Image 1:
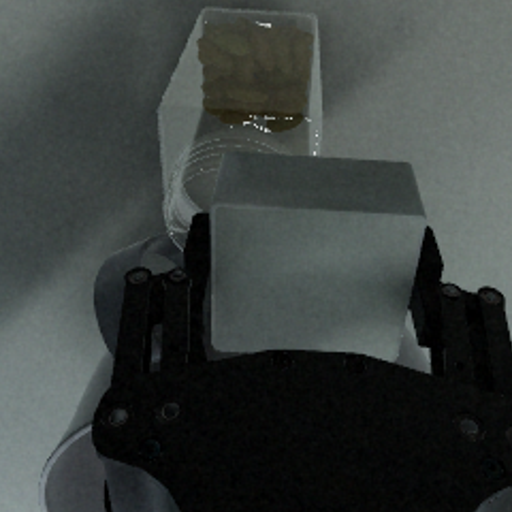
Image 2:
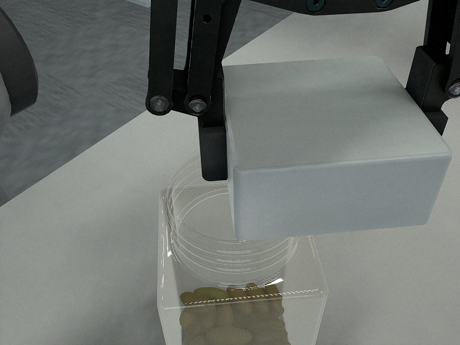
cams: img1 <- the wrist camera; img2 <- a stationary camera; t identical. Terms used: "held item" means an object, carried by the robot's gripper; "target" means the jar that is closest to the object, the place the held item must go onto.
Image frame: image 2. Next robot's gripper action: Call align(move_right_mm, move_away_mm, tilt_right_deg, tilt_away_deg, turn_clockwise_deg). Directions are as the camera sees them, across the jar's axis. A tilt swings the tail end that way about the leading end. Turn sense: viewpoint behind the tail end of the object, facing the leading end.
align(-24.9, -7.3, 1, -2, 0)
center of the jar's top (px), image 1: (232, 221)
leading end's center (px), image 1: (311, 230)
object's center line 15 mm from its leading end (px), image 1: (311, 263)
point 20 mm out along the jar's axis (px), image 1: (225, 265)
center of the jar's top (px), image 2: (235, 189)
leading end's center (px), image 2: (311, 170)
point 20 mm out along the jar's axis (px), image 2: (234, 142)
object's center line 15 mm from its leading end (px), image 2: (315, 133)
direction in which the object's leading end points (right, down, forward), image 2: [0.02, 0.76, 0.65]
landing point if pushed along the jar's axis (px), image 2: (310, 179)
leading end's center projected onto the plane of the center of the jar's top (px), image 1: (310, 221)

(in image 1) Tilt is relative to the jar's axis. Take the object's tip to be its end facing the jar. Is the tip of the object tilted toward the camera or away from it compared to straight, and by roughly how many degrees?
Away from the camera, 3°
